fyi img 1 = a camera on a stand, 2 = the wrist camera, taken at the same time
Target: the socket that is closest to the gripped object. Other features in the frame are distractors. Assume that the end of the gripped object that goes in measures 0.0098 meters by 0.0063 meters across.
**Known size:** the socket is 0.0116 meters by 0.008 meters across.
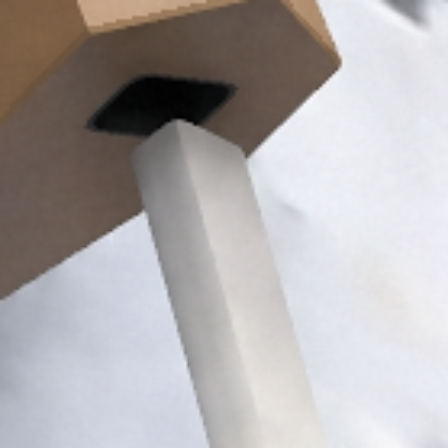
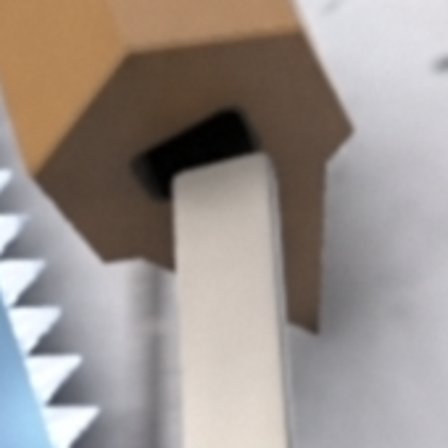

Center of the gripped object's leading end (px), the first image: [185, 150]
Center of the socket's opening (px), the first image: [161, 107]
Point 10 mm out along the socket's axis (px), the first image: [199, 200]
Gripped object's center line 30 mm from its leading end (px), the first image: [257, 404]
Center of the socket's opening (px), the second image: [196, 155]
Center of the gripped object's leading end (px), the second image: [224, 180]
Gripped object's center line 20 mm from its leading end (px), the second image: [235, 346]
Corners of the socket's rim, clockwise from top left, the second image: [129, 160], [233, 104], [262, 150], [161, 203]
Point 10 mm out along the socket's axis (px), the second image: [225, 230]
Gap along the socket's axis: 4.0 mm
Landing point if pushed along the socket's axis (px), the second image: [213, 151]
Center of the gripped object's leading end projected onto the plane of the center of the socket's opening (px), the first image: [170, 113]
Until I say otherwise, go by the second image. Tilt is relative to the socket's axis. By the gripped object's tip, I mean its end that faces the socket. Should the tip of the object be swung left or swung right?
It should be swung left.
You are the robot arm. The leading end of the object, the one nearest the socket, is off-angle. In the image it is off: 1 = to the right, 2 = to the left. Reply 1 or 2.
1
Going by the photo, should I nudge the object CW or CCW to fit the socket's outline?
Nudge it 11° CCW.
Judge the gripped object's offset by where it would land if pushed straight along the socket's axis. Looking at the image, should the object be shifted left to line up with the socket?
Yes
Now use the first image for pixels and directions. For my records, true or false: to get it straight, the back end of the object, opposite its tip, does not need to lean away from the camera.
False
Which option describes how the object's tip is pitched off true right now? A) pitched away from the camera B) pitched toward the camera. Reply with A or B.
A
